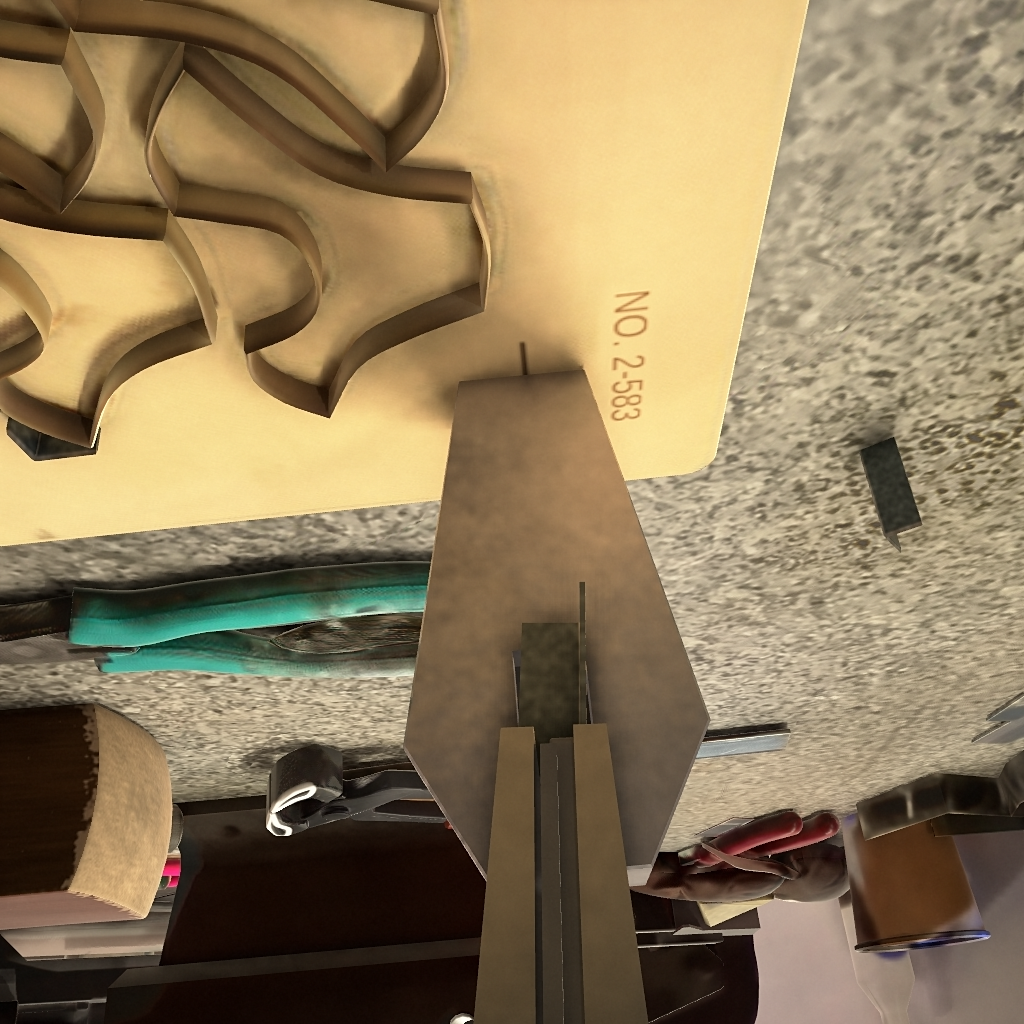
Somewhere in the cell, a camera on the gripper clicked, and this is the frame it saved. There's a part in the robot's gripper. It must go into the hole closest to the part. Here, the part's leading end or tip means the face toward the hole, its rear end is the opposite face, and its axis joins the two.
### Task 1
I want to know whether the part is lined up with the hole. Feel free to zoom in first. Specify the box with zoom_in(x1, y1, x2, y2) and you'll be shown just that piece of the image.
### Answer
zoom_in(300, 550, 730, 980)
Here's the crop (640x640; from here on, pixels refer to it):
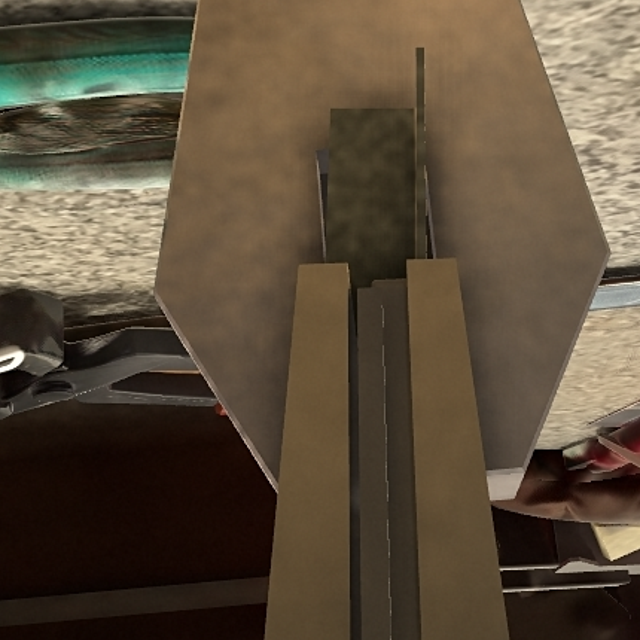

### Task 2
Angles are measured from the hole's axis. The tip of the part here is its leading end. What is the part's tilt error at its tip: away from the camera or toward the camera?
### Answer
The tip is off by 8° toward the camera.

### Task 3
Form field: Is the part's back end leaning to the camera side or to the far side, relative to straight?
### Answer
The back end leans 8° to the far side.

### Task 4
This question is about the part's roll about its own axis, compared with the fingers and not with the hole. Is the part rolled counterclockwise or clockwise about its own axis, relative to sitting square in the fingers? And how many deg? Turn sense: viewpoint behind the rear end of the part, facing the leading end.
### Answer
Clockwise, 2°

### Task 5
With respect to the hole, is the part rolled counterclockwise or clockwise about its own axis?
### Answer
Clockwise

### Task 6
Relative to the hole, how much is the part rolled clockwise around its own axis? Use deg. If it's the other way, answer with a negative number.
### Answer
6

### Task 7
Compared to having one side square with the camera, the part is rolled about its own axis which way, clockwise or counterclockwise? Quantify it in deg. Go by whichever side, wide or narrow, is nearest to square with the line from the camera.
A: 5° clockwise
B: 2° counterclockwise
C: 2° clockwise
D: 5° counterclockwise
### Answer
A

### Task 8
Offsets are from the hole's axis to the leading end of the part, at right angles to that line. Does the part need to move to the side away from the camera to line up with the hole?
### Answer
No

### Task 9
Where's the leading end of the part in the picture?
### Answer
[376, 226]

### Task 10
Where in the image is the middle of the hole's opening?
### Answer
[381, 271]

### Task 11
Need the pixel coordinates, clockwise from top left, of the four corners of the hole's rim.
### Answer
[315, 150], [422, 140], [453, 405], [336, 415]

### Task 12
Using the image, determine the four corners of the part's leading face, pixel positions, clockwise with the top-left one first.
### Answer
[330, 112], [424, 111], [427, 354], [322, 353]

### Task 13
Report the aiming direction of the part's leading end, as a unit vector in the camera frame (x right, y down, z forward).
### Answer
[0.07, 0.60, 0.80]

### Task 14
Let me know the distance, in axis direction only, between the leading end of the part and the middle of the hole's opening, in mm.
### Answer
7.5 mm

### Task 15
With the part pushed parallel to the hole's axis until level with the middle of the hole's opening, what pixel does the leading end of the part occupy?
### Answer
[378, 249]

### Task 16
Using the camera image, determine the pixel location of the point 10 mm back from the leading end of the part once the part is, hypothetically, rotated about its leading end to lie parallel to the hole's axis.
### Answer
[373, 191]
